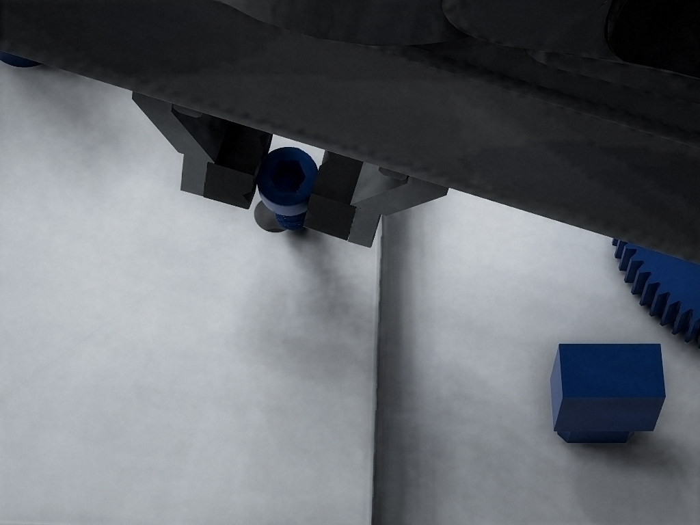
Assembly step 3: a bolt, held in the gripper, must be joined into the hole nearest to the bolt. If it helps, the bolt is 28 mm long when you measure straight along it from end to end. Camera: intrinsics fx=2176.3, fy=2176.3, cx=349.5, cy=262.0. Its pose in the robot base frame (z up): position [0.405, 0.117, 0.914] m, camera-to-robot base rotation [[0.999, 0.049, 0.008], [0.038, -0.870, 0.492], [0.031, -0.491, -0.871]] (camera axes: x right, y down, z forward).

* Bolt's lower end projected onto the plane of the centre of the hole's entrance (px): (294, 219)
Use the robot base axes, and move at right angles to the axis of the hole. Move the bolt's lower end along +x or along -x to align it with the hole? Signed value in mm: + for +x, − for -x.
-4
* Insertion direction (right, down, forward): [-0.03, 0.49, 0.87]
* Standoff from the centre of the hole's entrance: 3 mm
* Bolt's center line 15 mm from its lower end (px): (290, 193)
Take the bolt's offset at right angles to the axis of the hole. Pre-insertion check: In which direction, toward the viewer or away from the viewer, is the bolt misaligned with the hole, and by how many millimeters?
Toward the viewer, 1 mm
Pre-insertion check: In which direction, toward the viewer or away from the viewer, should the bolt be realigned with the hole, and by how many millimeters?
Away from the viewer, 1 mm
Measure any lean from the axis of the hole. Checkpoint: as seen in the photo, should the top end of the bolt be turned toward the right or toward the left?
right
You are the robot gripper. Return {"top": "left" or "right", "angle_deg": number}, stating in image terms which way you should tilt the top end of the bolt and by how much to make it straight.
{"top": "right", "angle_deg": 3}
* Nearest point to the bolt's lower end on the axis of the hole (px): (275, 206)
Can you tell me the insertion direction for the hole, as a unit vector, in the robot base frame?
[0.00, 0.00, -1.00]
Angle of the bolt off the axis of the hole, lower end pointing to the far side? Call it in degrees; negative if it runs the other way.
16
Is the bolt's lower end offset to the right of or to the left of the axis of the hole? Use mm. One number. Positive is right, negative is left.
4
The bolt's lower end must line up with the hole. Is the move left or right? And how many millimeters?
Left, 4 mm
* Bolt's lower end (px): (294, 212)
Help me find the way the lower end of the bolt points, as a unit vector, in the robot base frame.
[0.04, 0.27, -0.96]
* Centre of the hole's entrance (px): (275, 213)
